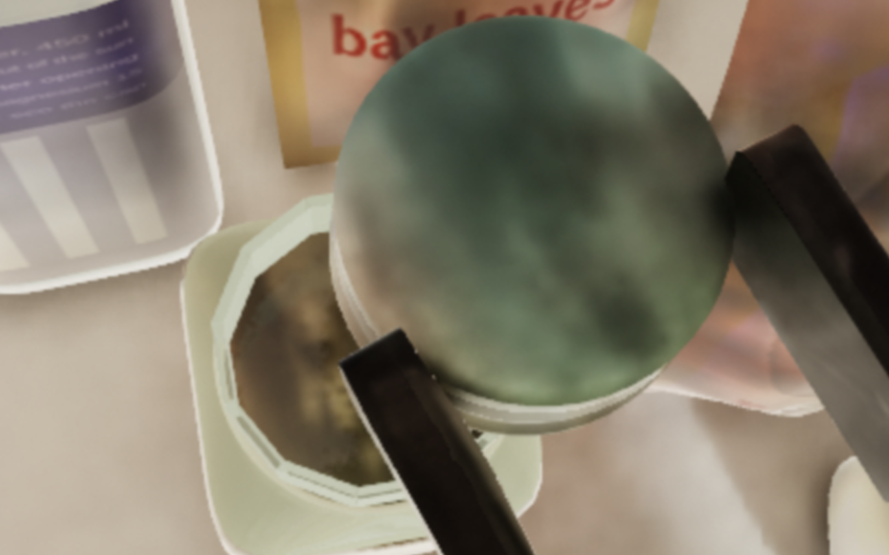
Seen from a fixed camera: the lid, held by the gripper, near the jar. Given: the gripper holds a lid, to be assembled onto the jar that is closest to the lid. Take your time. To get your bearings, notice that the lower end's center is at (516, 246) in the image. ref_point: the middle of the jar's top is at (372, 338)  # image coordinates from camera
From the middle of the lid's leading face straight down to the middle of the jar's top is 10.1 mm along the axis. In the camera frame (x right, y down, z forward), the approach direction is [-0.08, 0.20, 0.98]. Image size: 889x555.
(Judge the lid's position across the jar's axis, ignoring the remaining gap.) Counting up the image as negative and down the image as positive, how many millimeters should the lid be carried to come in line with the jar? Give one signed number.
+9 mm
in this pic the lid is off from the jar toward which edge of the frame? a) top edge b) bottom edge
a
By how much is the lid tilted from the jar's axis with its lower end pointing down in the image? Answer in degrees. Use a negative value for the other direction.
1
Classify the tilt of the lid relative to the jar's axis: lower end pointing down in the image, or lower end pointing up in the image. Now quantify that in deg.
Down, 1°
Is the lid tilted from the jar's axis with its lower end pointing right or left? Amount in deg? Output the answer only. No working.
Right, 1°
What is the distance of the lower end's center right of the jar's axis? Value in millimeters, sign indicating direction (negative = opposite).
17
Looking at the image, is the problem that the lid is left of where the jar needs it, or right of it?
It's right of it.
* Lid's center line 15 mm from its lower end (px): (533, 206)
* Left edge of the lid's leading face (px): (324, 243)
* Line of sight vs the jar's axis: 12°
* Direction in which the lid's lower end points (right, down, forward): [-0.06, 0.23, 0.97]
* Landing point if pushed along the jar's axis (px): (505, 267)
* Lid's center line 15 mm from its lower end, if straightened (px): (535, 210)
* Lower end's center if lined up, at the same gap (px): (375, 321)
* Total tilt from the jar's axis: 2°
